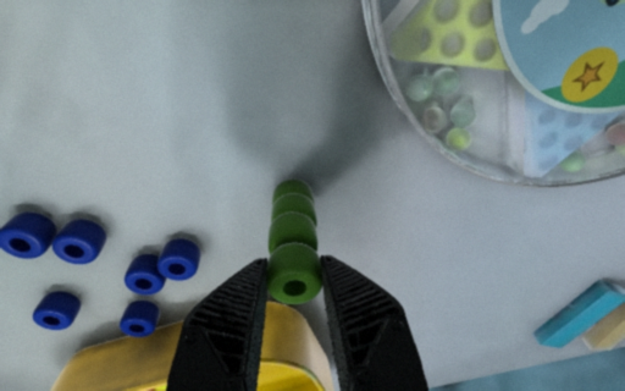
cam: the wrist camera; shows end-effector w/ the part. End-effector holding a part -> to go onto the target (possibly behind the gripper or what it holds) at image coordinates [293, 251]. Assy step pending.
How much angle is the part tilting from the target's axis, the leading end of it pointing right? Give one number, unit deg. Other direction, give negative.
1.0
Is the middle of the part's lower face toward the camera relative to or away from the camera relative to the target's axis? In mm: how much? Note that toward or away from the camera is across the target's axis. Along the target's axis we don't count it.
Toward, 0.2 mm
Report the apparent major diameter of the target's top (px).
48 px
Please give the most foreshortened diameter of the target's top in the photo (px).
34 px
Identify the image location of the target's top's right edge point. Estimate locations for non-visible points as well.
x=317, y=249
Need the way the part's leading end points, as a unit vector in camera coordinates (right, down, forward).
[-0.07, -0.58, 0.81]
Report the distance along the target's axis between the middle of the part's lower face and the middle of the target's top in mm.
6.3 mm
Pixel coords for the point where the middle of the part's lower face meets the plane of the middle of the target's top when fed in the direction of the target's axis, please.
x=293, y=251
